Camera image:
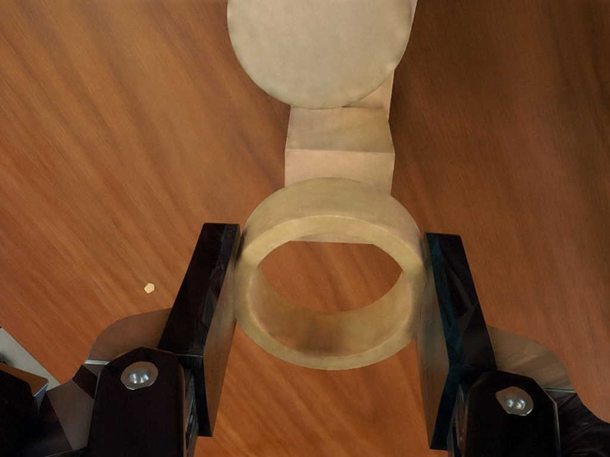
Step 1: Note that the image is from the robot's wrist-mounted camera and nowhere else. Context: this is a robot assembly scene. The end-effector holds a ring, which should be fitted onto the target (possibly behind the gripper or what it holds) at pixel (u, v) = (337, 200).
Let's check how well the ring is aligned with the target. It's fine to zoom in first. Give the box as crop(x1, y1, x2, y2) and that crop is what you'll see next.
crop(210, 90, 490, 370)
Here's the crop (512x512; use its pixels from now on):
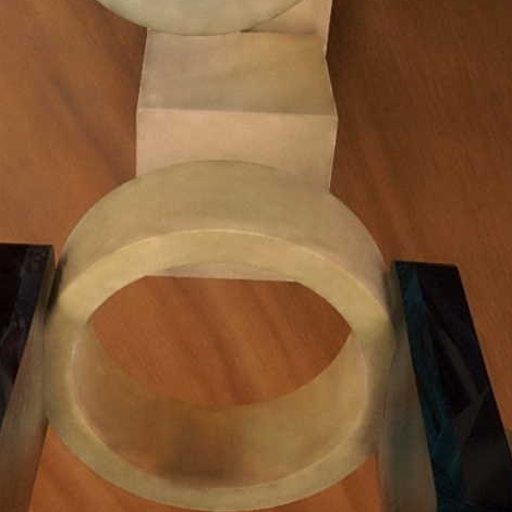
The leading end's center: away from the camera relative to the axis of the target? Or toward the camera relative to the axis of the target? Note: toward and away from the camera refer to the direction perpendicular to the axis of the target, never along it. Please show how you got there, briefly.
Leading end at [220, 303], target at [231, 201]
Gap along the axis ≈ 28.8 mm
Pushed straight on, it lands at [220, 183]
Its miss has a component of 18.4 px toward the camera
Scale that way ≈ 5.91 px/mm
Offset = 18.4 / 5.91 = 3.1 mm
=> Toward
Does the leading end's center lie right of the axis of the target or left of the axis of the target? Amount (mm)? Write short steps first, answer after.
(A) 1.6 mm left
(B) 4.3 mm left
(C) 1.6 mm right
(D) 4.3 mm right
Leading end at [220, 303], target at [231, 201]
Gap along the axis ≈ 28.8 mm
Pushed straight on, it lands at [220, 183]
Its miss has a component of 11.2 px left
Scale that way ≈ 6.9 px/mm
Offset = 11.2 / 6.9 = 1.6 mm
=> A
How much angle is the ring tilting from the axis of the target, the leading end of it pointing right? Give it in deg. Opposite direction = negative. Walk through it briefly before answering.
Leading end at [220, 303]
10 mm back along its center line: [218, 355]
If it were straight, that would be at [220, 356]
The difference has a component of 2.0 px left
At about 8.82 px/mm, that's 2.0 / 8.82 = 0.2 mm
Its back end leans asin(0.2 / 10) = 1° that way, so its leading end points right
=> 1
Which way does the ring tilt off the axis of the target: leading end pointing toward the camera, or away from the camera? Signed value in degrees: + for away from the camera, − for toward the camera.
0
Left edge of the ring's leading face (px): [55, 302]
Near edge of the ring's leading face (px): [218, 156]
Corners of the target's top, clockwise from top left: [134, 109], [340, 116], [319, 284], [134, 277]
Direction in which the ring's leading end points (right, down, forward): [0.06, -0.56, 0.83]
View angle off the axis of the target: 31°
